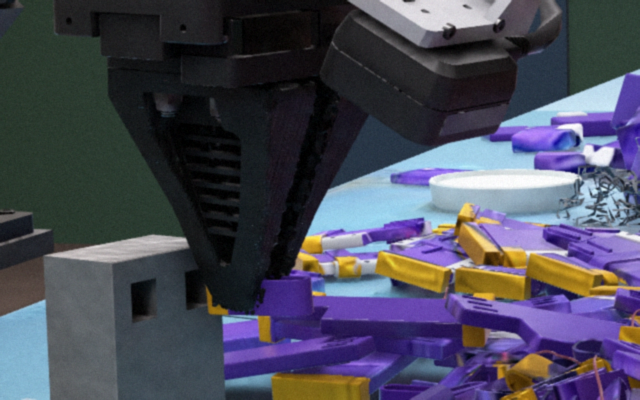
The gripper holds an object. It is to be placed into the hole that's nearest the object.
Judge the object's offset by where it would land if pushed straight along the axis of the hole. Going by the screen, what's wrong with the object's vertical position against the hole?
It's low
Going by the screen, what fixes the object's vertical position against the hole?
Bring it higher
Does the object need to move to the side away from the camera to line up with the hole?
No
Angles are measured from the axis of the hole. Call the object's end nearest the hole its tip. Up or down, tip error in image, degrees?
Down 4°
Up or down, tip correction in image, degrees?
Up 4°
